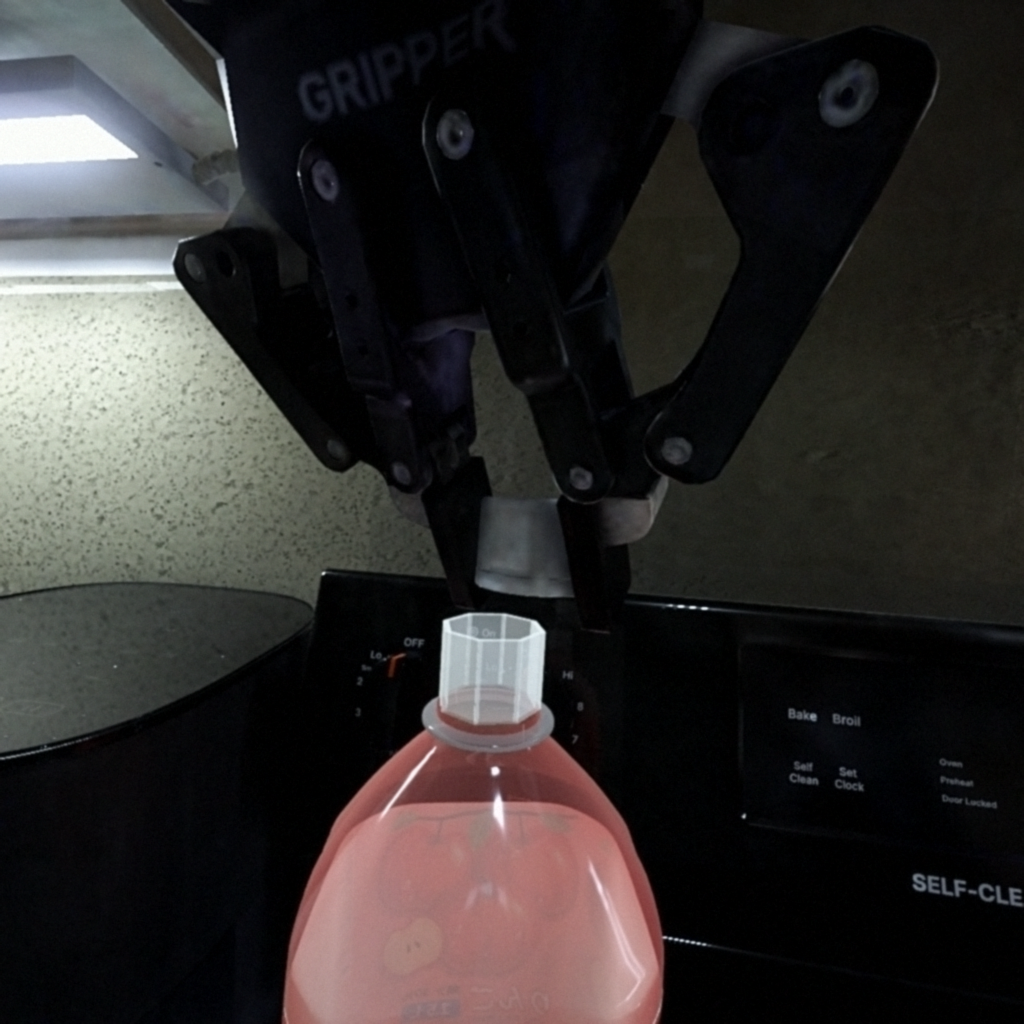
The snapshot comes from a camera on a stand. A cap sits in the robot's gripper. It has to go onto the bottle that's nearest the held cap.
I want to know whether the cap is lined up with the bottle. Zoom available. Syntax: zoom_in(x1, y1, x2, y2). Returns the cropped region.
zoom_in(370, 450, 670, 750)
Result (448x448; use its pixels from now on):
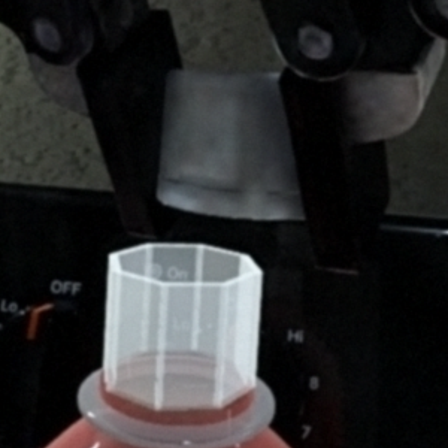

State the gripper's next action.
Move the cap 10 mm left and 7 mm towards the camera. Then slide it straight on.
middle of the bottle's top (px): (184,262)
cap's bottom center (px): (245,203)
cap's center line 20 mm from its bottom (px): (251,90)
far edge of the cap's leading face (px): (243,190)
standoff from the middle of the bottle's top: 9 mm
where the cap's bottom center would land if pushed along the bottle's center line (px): (242,254)
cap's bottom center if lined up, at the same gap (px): (187,208)
